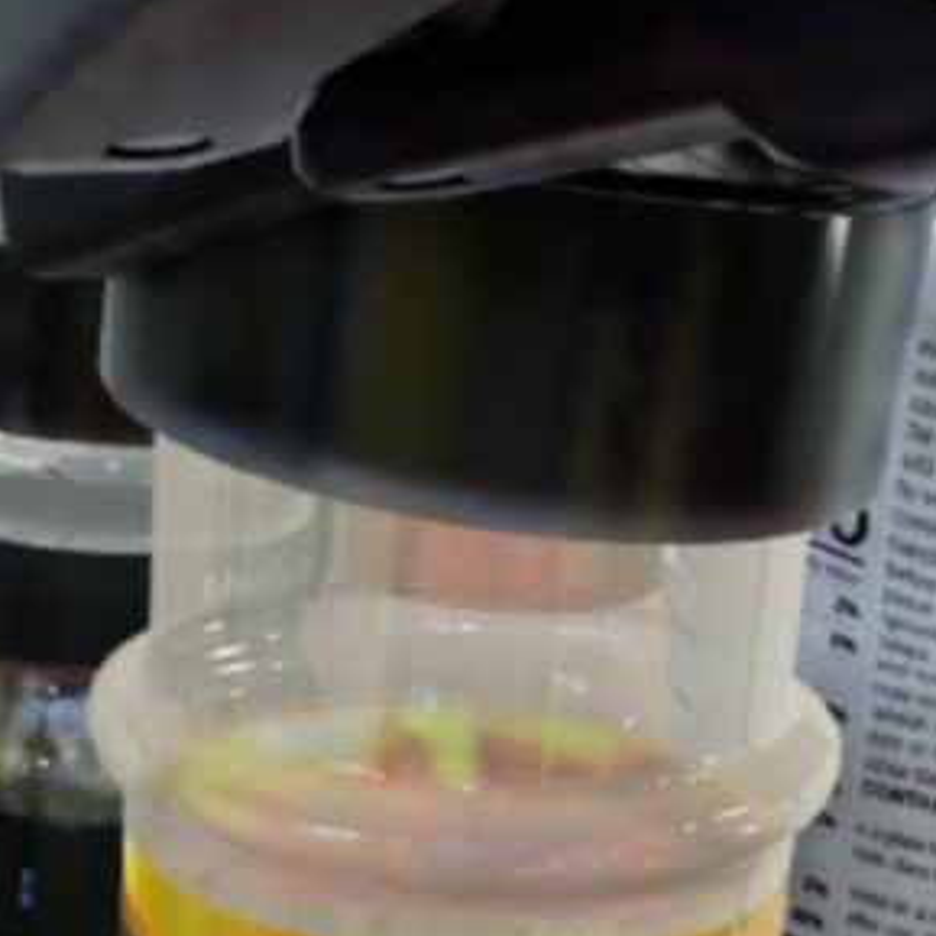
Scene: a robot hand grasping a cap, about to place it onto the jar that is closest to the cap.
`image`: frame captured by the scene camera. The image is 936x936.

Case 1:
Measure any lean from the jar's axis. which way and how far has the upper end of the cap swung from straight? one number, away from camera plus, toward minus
-3°
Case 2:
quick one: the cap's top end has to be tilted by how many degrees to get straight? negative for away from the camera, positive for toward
-3°
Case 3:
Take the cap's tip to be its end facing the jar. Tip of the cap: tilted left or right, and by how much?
Left by 4°
